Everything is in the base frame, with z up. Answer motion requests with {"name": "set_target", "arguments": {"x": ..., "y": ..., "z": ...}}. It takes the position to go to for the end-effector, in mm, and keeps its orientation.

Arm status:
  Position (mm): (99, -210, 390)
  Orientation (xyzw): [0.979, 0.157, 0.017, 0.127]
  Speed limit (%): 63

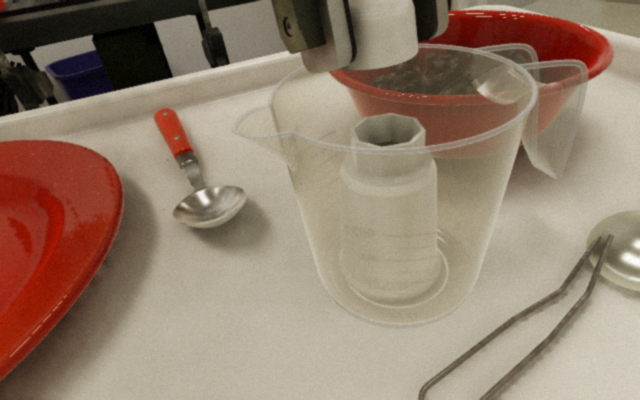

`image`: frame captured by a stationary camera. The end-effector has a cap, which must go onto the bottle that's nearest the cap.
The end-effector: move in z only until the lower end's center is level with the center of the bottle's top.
{"name": "set_target", "arguments": {"x": 99, "y": -210, "z": 364}}
